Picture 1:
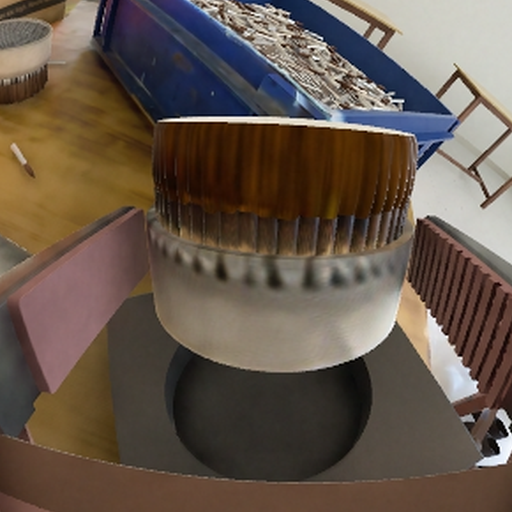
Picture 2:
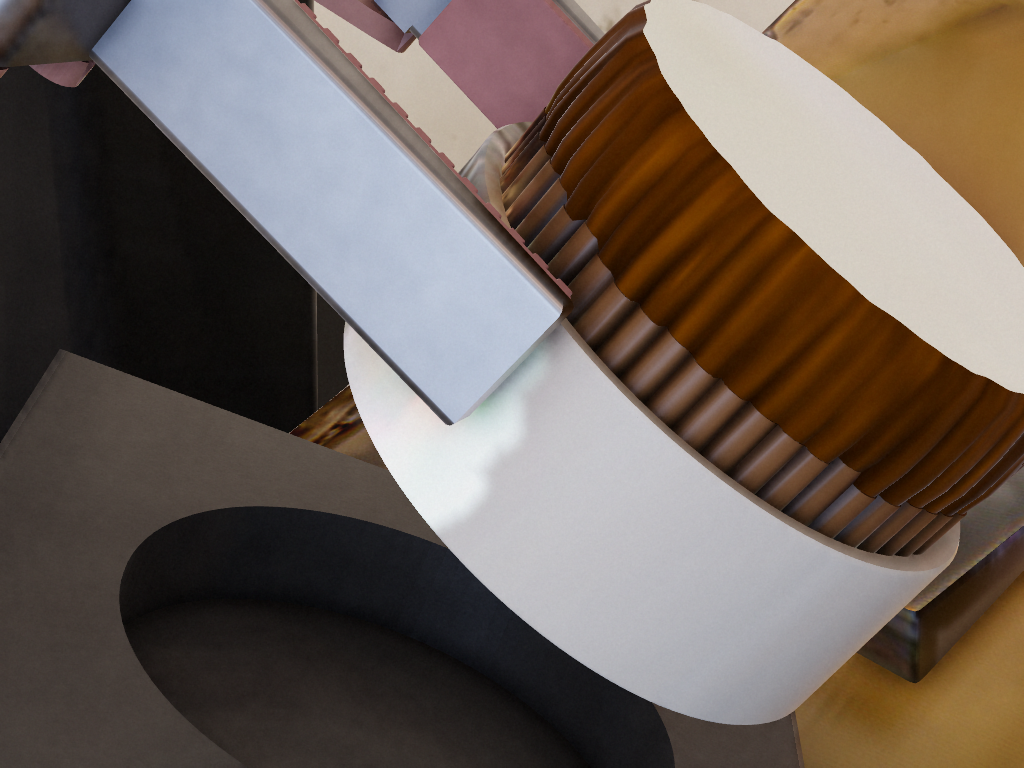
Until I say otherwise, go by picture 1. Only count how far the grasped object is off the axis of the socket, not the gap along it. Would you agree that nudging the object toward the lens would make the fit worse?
No
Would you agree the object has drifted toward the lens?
No
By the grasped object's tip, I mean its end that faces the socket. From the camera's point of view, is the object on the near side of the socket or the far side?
The far side.
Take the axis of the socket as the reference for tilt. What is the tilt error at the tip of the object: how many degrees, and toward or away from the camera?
17° toward the camera
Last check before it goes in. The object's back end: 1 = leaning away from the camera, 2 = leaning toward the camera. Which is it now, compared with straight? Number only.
1
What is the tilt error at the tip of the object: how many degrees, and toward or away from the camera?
17° toward the camera
